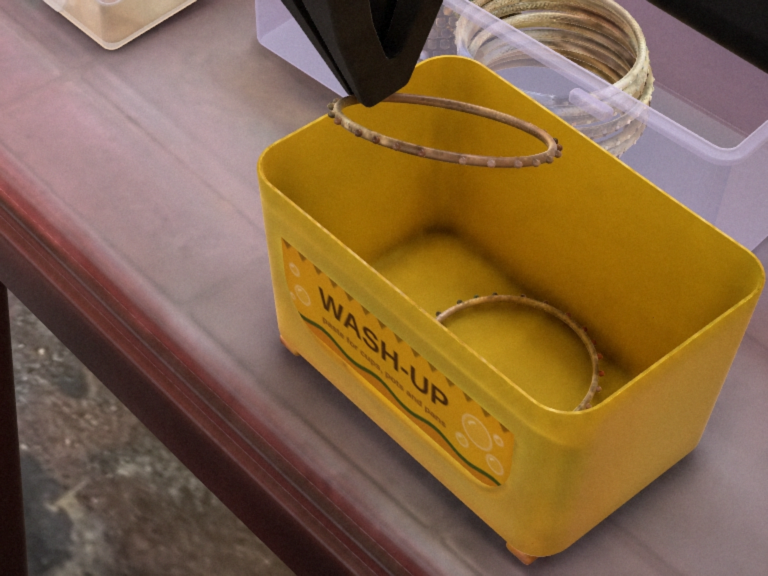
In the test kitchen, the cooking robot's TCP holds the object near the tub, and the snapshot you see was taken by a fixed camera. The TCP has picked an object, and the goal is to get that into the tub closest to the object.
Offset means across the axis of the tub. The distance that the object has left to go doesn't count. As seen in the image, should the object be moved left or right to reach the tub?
Right

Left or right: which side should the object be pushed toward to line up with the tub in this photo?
right

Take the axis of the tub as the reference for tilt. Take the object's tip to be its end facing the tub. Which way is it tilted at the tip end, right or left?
left

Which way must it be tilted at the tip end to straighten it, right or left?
right

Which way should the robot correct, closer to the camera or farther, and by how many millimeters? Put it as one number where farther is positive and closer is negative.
+18.0 mm

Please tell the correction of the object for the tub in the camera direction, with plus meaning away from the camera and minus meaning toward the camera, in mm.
+18.0 mm

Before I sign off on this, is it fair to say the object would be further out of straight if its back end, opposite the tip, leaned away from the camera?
Yes

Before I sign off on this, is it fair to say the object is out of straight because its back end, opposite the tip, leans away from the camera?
Yes
